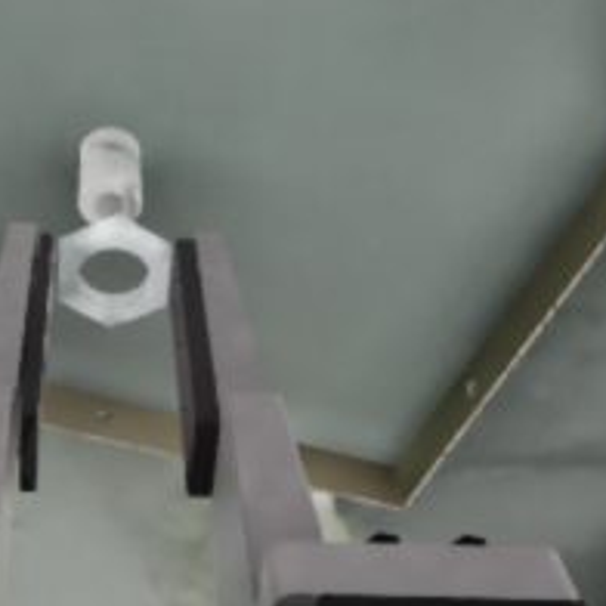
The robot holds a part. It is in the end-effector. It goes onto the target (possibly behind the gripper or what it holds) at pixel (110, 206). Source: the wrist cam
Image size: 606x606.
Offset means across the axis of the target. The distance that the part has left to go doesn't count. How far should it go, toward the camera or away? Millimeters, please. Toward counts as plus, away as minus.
-3 mm
